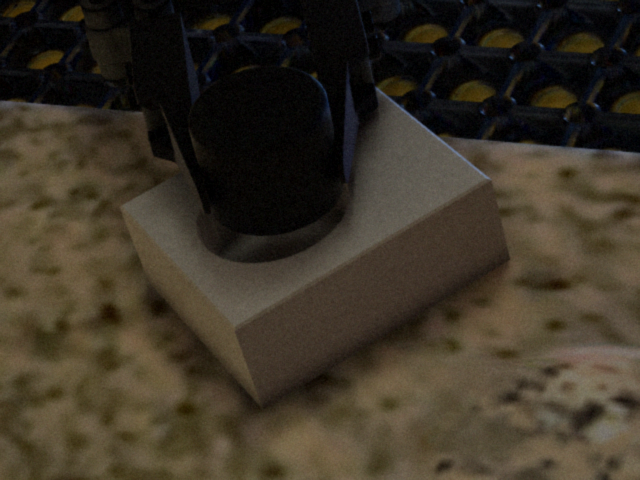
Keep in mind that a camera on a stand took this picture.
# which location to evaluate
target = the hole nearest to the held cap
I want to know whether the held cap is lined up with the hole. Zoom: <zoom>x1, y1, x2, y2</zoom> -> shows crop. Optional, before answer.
<zoom>120, 60, 450, 390</zoom>
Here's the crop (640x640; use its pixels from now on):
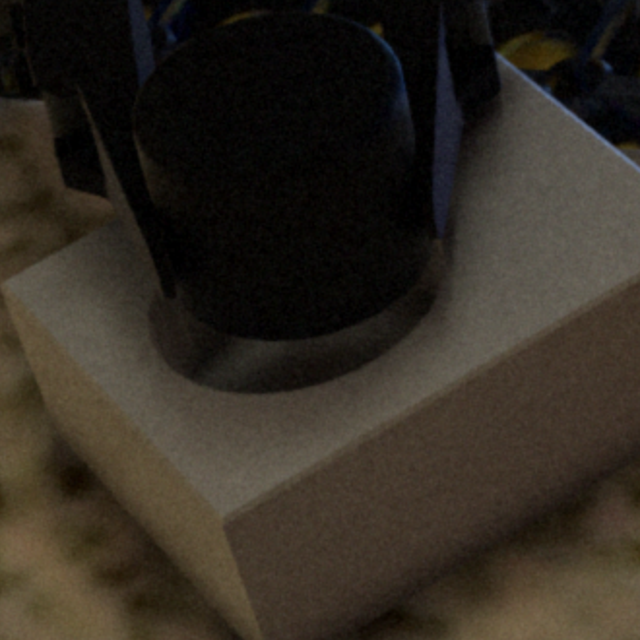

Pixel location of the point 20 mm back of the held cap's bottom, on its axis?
(271, 117)

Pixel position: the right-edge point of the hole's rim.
(441, 241)

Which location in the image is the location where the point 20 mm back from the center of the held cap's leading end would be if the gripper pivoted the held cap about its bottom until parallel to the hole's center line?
(260, 119)

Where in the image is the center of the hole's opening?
(295, 288)

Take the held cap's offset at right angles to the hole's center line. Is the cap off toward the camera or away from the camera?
away from the camera

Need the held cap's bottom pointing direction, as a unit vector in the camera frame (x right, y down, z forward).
[0.17, 0.74, 0.65]

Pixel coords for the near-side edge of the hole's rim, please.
(326, 382)

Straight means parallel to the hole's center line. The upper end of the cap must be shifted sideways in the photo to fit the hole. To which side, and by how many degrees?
Left, 4°

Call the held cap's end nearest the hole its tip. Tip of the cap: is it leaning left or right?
Left.

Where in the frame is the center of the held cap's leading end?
(303, 252)
